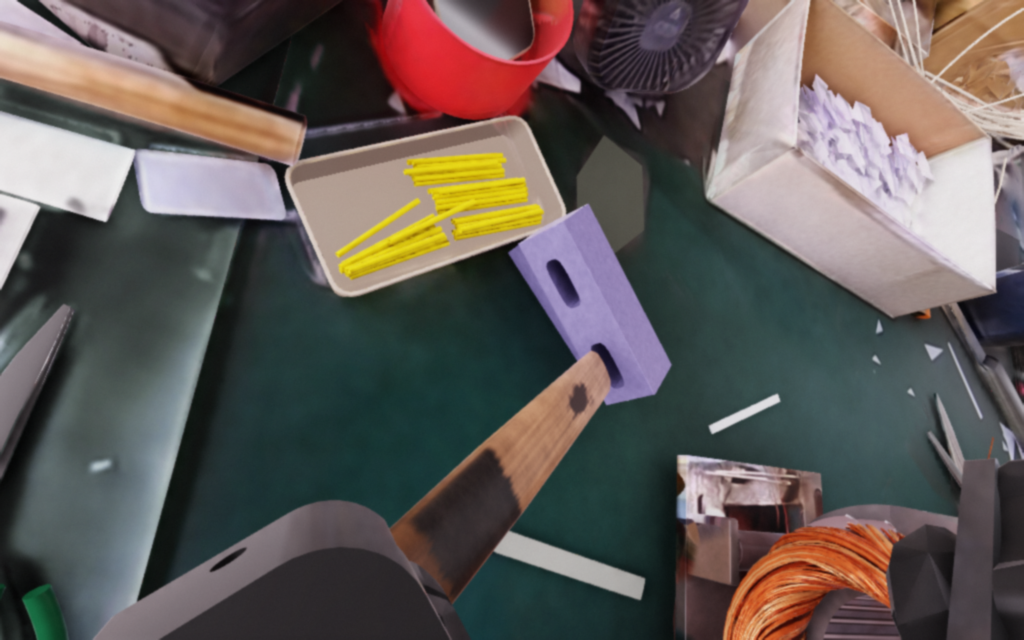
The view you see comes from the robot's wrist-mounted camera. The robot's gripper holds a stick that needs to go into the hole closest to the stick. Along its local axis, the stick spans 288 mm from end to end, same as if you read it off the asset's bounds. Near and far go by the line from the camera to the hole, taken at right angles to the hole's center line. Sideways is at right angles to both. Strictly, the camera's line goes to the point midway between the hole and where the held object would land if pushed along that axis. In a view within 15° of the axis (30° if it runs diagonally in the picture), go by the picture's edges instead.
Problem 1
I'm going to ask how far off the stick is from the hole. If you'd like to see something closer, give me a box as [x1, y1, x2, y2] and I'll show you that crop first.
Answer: [500, 280, 700, 480]
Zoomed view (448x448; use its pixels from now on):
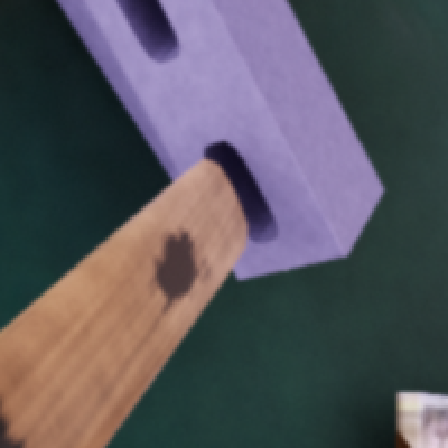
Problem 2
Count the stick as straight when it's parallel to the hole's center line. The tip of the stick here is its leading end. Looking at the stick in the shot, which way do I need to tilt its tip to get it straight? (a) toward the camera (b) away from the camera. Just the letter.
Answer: a
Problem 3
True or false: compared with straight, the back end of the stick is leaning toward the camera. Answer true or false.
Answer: true
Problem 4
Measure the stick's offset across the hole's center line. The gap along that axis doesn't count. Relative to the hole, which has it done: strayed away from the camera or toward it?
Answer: toward
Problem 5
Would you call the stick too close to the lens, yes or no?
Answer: Yes
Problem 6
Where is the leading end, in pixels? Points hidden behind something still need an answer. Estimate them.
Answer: [232, 193]
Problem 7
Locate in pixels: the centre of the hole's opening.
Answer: [241, 193]
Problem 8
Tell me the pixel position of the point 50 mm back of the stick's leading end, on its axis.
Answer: [144, 289]
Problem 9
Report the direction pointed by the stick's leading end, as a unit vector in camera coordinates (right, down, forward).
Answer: [0.47, -0.30, 0.83]
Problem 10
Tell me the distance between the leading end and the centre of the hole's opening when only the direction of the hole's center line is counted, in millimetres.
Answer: 10.1 mm
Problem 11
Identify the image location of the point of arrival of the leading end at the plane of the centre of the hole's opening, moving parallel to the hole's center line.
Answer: [248, 172]
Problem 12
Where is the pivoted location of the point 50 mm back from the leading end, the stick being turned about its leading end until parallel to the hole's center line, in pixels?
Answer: [136, 322]
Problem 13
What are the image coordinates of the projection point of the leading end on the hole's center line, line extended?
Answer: [224, 215]
